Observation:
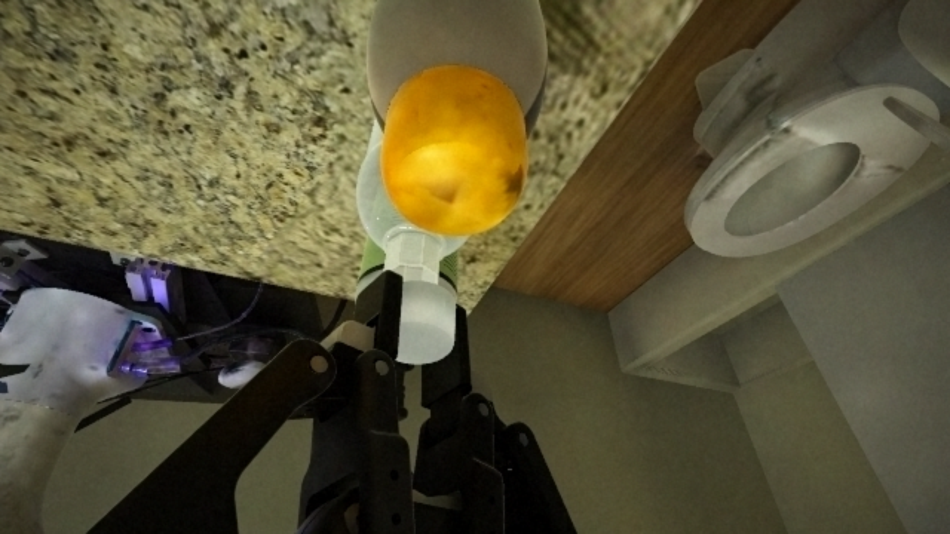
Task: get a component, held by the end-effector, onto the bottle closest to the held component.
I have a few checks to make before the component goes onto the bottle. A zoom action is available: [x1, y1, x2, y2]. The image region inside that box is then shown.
[360, 220, 510, 370]
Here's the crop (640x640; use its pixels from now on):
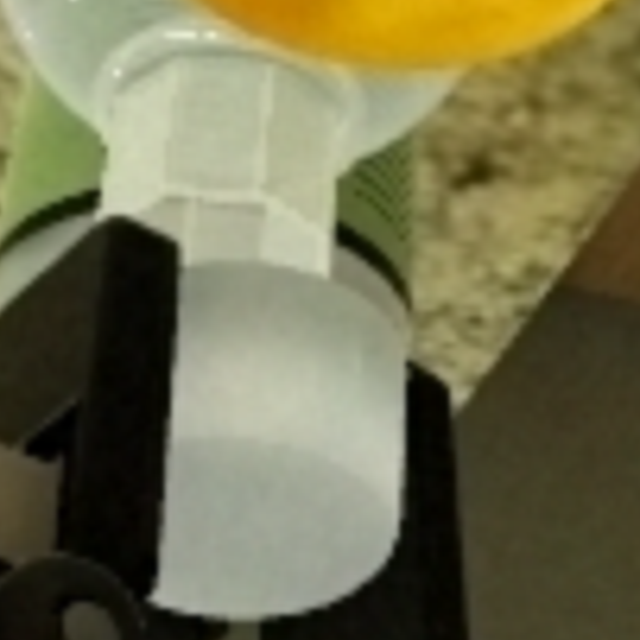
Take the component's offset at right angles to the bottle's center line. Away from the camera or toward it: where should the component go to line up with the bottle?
Away from it
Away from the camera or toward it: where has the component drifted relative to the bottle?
Toward it
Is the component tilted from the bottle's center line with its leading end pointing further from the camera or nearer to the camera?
Further
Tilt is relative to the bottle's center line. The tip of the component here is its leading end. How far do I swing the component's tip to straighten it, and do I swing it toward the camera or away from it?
5°, toward the camera
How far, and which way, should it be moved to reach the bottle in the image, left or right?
4 mm left
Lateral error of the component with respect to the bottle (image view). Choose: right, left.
Right
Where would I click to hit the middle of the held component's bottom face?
[248, 362]
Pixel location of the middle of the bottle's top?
[215, 257]
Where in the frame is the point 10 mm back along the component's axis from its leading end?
[239, 453]
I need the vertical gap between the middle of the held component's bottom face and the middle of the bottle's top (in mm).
13
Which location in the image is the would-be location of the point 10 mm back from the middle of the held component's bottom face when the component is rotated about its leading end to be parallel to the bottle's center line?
[238, 458]
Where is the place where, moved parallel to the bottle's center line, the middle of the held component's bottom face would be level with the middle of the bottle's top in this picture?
[258, 250]
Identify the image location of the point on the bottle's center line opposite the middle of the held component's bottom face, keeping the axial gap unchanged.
[202, 368]
